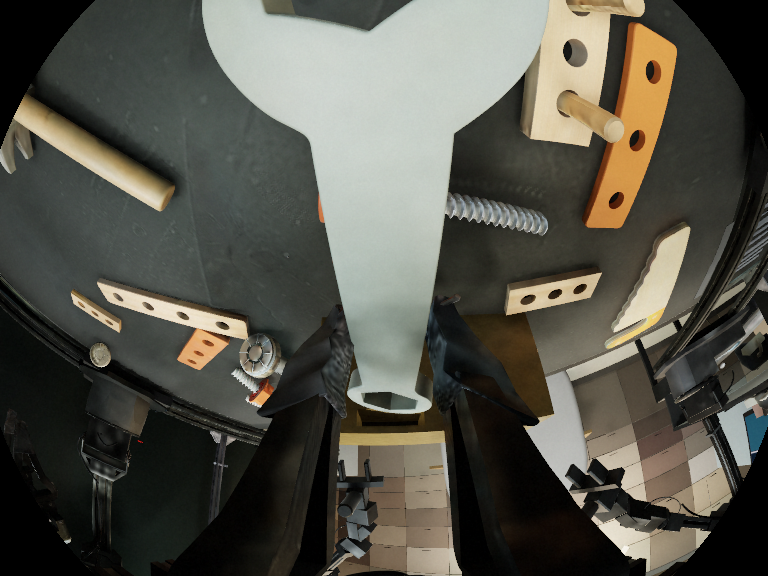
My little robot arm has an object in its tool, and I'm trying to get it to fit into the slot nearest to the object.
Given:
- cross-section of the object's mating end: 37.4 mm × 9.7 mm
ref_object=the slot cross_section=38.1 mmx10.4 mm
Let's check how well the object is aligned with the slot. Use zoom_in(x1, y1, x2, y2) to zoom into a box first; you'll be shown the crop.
zoom_in(220, 200, 540, 520)
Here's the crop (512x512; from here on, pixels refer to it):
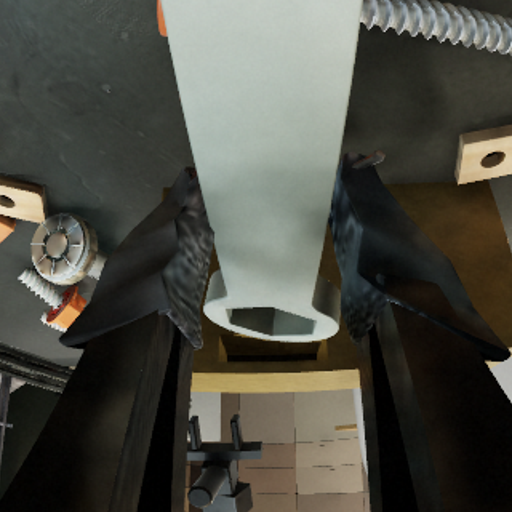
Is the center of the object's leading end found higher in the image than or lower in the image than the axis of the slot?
higher
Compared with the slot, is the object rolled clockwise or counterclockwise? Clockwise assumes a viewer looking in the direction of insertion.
clockwise
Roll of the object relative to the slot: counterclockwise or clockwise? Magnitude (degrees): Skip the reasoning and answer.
10° clockwise
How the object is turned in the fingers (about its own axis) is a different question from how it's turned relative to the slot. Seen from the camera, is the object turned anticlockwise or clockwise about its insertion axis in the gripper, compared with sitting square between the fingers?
Clockwise
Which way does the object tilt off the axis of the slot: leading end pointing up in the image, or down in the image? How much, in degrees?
0°
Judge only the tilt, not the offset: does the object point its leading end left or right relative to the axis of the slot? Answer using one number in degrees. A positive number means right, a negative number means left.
1
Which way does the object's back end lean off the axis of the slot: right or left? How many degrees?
1° left
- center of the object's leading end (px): (273, 326)
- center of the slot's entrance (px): (272, 347)
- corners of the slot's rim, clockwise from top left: (219, 333), (326, 331), (327, 359), (218, 361)
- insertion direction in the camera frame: [0.01, 0.64, 0.76]
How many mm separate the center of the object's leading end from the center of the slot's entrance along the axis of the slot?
Can't tell exactly from nearly end-on: about 6 to 24 mm. A look from the side would settle it.
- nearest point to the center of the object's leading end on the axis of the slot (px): (273, 333)
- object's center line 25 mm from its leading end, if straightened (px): (274, 299)
